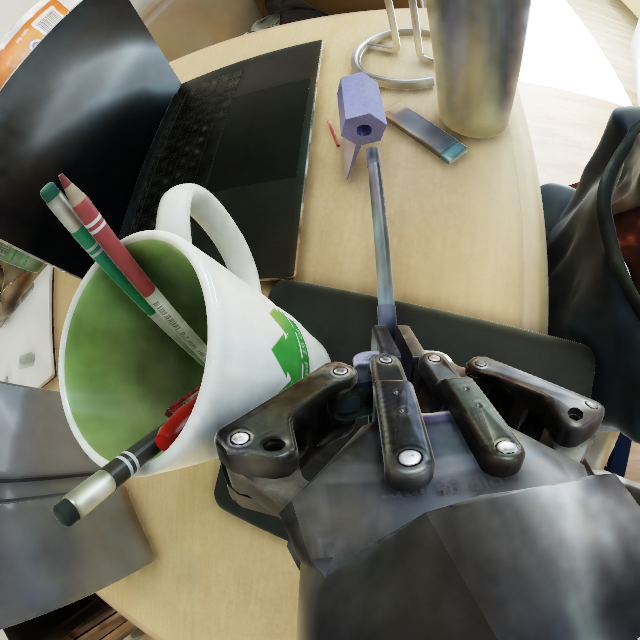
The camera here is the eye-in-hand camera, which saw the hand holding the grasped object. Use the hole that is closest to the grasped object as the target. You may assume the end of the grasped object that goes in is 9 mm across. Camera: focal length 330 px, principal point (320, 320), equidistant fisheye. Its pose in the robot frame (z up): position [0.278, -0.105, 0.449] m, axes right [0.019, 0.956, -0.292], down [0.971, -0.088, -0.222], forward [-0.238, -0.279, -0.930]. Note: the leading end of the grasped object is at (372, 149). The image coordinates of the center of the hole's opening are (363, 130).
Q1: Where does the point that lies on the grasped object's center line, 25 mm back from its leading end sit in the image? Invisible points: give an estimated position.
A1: (375, 177)
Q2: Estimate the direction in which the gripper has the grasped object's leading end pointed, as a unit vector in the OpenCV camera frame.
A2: [-0.01, -0.98, 0.22]
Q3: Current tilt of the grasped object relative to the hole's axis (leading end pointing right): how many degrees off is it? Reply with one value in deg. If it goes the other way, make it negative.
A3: 1
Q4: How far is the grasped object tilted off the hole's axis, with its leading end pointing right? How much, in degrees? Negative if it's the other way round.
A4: 1
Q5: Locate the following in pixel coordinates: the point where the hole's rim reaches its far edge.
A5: (364, 135)
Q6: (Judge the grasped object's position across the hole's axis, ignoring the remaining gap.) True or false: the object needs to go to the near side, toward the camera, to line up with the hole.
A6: False
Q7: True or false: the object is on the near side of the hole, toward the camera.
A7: True
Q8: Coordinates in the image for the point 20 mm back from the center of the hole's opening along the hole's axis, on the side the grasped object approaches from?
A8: (366, 149)
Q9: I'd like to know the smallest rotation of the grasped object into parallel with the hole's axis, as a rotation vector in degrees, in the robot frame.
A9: [0, -1, 1]
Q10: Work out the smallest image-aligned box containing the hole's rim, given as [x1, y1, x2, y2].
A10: [355, 124, 372, 136]
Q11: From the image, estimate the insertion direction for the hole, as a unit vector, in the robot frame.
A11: [-1.00, 0.00, 0.00]
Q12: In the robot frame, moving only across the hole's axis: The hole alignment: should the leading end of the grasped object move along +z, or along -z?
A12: -z
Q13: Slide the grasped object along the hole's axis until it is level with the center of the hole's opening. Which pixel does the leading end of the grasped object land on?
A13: (368, 127)
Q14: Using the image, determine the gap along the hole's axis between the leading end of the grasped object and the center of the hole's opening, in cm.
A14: 2.35
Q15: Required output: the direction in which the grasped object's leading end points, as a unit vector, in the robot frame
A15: [-1.00, 0.02, 0.02]
